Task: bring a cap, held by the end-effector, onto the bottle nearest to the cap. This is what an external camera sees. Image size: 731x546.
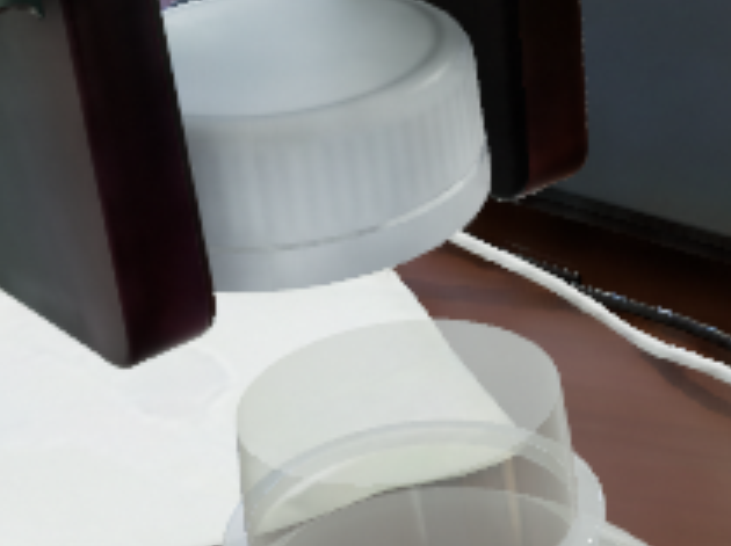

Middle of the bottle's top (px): (398, 396)
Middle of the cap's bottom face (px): (292, 198)
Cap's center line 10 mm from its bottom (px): (275, 72)
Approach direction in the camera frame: [0.07, 0.90, 0.43]
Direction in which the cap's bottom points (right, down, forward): [0.05, 0.89, 0.45]
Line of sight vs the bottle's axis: 60 degrees
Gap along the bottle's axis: 17 mm
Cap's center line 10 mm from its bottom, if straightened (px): (274, 70)
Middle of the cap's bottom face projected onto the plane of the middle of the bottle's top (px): (321, 396)

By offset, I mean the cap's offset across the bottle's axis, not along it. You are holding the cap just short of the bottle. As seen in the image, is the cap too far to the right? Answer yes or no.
No

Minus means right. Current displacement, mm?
6 mm

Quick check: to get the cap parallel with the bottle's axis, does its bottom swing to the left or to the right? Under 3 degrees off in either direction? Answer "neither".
neither

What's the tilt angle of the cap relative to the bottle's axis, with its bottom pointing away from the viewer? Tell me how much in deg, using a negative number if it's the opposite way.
+1

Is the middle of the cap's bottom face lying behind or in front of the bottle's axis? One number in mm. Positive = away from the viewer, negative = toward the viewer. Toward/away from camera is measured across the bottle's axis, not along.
+2

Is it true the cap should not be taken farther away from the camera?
Yes
